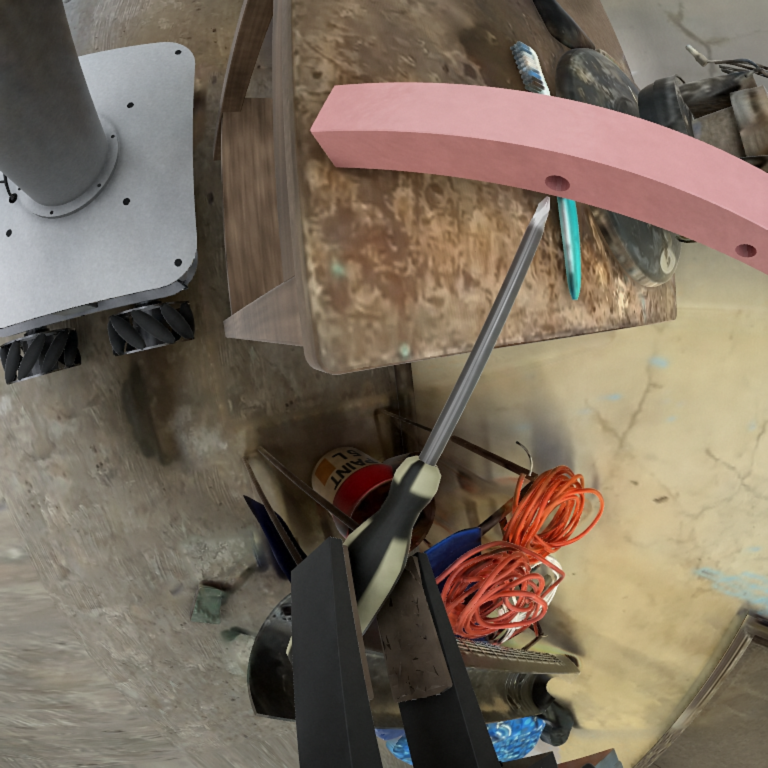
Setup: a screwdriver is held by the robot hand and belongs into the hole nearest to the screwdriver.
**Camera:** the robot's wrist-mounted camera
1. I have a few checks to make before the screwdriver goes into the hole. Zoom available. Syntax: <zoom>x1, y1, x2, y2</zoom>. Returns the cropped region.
<zoom>480, 120, 630, 270</zoom>
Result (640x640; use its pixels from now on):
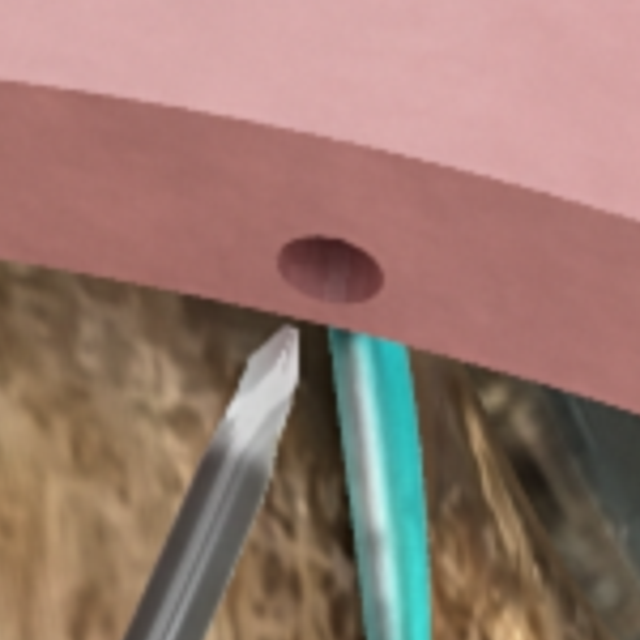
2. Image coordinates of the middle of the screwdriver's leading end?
(291, 330)
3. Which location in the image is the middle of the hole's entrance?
(330, 270)
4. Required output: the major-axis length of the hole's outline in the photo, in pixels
111 px
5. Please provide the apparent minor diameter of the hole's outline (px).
64 px
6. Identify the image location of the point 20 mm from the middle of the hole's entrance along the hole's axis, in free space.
(297, 472)
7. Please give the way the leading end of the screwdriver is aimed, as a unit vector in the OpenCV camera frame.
[0.44, -0.90, -0.04]
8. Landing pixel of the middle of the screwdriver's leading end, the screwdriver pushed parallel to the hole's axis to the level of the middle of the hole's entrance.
(307, 234)
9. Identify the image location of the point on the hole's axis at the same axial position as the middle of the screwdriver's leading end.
(315, 365)
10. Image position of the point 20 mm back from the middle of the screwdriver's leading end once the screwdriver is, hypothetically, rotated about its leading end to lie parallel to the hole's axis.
(251, 551)
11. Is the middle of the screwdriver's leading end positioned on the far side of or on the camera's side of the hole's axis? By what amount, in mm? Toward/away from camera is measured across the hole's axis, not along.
camera's side, 4.1 mm
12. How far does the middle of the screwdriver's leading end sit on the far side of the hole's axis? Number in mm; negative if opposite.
-4.1
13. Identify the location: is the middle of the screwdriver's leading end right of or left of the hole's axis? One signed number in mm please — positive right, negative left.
-2.3
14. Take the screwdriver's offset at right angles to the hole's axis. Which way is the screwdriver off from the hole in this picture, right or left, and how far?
Left, 2.3 mm
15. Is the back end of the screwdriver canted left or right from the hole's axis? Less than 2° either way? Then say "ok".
left
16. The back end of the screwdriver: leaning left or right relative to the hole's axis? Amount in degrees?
left, 10°
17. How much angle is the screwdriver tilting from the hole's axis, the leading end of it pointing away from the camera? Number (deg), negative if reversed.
0
